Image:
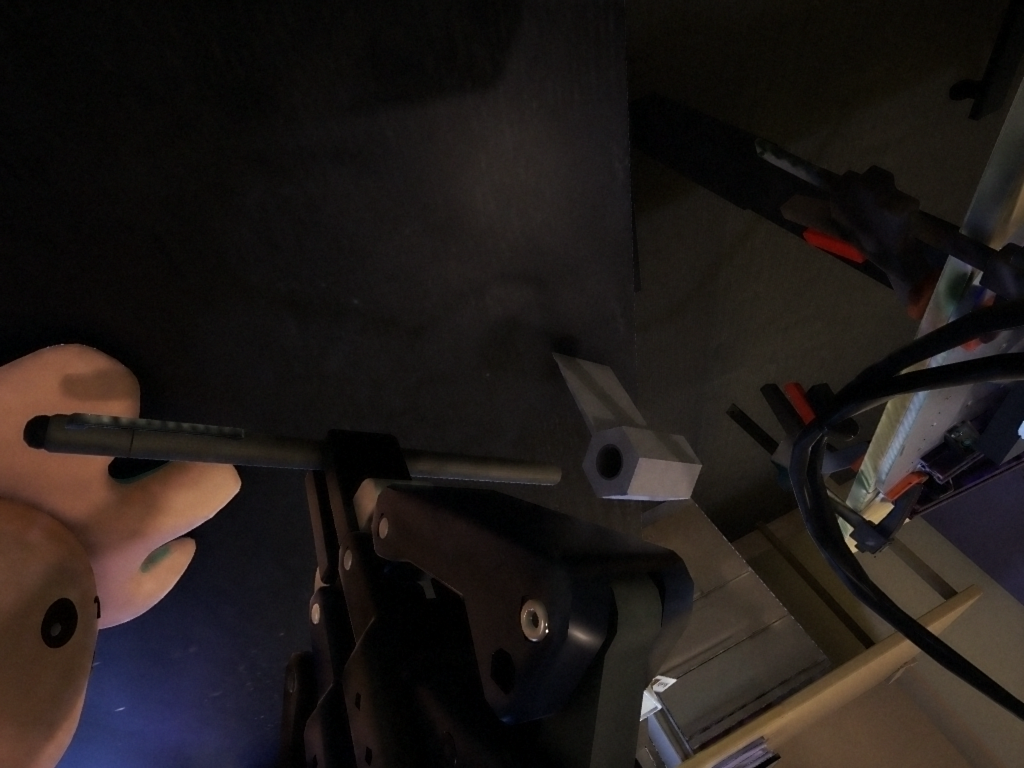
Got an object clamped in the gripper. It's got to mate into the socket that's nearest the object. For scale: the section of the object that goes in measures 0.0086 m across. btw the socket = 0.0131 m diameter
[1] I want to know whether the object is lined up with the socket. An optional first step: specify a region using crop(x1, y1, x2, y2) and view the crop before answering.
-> crop(460, 340, 680, 560)
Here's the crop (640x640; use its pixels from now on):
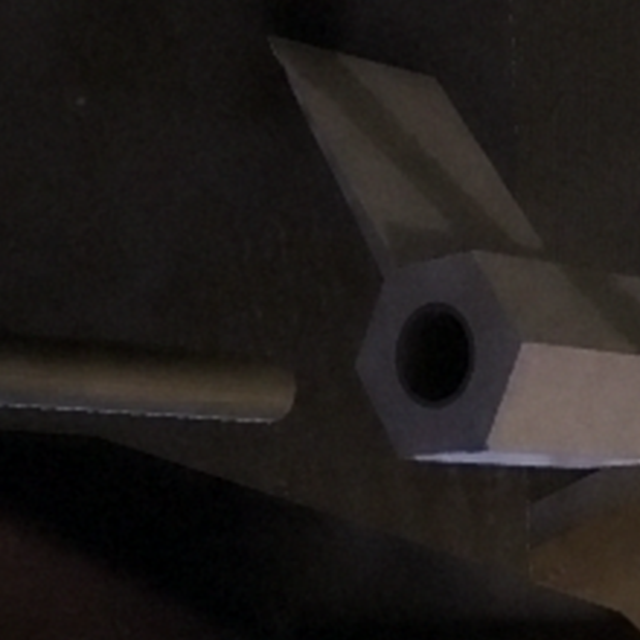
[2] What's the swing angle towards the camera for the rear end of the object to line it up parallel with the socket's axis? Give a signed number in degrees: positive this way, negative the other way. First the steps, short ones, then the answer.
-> Leading end at [276, 389]
30 mm back along its center line: [90, 374]
If it were straight, that would be at [91, 374]
The difference has a component of 0.6 px away from the camera
At about 4.9 px/mm, that's 0.6 / 4.9 = 0.1 mm
Its rear end leans asin(0.1 / 30) = 0° that way
So: 0
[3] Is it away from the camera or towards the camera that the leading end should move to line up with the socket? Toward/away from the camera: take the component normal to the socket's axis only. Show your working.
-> Leading end at [276, 389], socket at [434, 355]
Gap along the axis ≈ 31.2 mm
Pushed straight in, it lands at [437, 402]
Its miss has a component of 6.4 px towards the camera
Scale that way ≈ 5.28 px/mm
Offset = 6.4 / 5.28 = 1.2 mm
So: Away
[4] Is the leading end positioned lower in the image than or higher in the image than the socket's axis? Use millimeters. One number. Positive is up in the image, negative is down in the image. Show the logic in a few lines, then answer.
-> Leading end at [276, 389], socket at [434, 355]
Gap along the axis ≈ 31.2 mm
Pushed straight in, it lands at [437, 402]
Its miss has a component of 46.9 px down in the image
Scale that way ≈ 7.04 px/mm
Offset = 46.9 / 7.04 = 6.7 mm
So: -6.7
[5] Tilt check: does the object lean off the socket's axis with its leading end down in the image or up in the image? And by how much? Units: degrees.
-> 0°
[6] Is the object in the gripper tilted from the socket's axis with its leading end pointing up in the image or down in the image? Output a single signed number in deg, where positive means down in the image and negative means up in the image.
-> 0
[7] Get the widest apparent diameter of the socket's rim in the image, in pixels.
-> 92 px
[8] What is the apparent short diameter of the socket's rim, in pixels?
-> 68 px
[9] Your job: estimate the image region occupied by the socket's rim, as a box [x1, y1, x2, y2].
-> [400, 309, 469, 401]
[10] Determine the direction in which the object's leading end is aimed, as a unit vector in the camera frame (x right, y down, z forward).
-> [0.79, 0.16, 0.60]
